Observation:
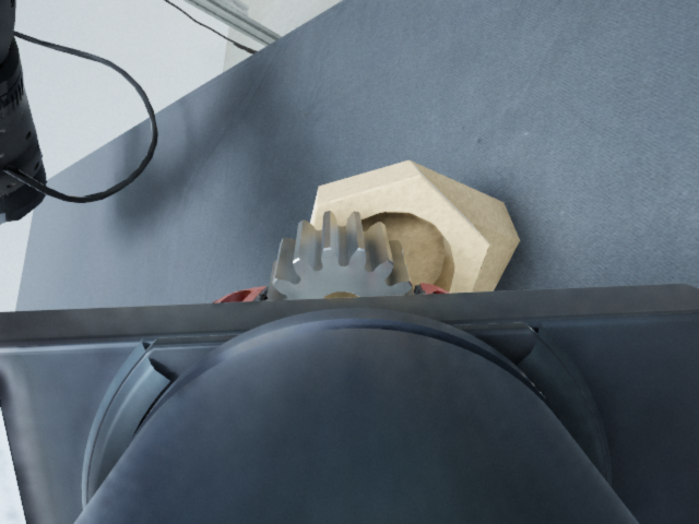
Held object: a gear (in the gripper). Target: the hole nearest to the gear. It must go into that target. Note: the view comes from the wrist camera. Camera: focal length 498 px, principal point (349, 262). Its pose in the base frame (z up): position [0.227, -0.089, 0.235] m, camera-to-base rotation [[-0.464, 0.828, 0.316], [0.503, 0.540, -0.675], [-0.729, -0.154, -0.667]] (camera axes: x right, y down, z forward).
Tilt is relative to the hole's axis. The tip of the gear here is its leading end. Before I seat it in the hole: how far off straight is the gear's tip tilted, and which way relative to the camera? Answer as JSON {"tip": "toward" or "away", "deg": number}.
{"tip": "toward", "deg": 7}

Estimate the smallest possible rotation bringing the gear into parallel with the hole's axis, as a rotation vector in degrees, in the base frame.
[3, -3, 5]

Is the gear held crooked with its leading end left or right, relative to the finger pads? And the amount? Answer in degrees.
0°

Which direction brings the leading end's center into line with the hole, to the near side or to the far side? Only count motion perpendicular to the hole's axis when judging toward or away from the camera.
far side

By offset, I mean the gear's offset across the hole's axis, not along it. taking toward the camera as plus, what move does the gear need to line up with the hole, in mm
-7 mm

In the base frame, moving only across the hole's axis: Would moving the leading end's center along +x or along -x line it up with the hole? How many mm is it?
4 mm -x

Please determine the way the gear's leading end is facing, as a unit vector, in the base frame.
[-0.10, -0.87, -0.49]

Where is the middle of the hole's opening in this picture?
(391, 272)

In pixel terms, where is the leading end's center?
(340, 270)

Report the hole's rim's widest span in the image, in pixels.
127

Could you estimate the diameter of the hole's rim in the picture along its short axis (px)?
115

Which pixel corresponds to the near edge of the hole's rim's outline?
(382, 212)

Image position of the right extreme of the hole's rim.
(454, 262)

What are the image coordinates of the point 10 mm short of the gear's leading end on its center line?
(340, 286)

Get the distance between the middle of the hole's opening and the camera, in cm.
17.0 cm

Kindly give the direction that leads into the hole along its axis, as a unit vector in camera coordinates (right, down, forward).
[-0.03, -0.37, 0.93]

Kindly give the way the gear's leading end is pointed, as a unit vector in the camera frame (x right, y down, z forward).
[-0.03, -0.48, 0.88]

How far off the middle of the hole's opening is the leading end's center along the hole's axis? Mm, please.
8 mm

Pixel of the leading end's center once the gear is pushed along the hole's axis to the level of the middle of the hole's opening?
(339, 261)
